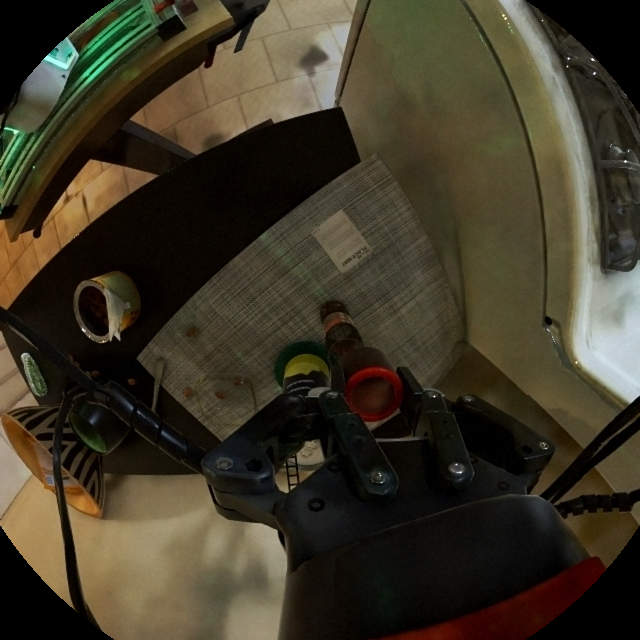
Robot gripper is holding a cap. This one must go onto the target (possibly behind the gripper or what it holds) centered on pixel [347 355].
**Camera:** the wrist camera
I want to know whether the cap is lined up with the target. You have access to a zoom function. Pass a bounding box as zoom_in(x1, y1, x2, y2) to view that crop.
zoom_in(310, 280, 430, 400)
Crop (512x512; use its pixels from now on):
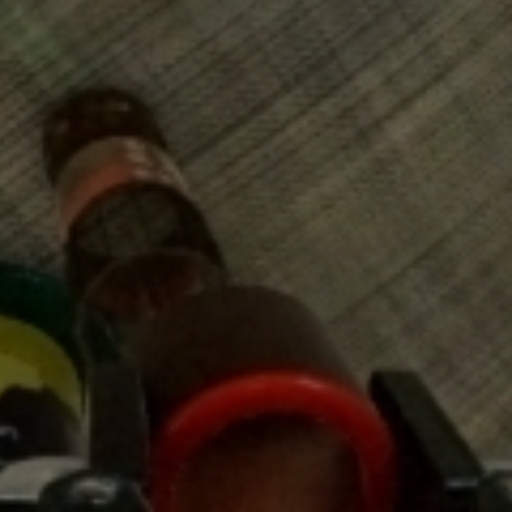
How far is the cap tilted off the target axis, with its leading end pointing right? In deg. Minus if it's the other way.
2
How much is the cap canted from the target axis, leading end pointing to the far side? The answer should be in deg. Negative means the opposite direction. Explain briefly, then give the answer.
Leading end at [232, 391]
30 mm back along its center line: [257, 480]
If it were straight, that would be at [270, 499]
The difference has a component of 21.1 px to the near side
At about 5.3 px/mm, that's 21.1 / 5.3 = 4.0 mm
Its rear end leans asin(4.0 / 30) = 8° that way, so its leading end points to the far side
So: 8
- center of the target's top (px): [158, 324]
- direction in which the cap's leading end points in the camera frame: [0.04, -0.24, 0.97]
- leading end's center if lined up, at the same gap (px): [183, 414]
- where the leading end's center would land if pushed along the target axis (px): [201, 304]
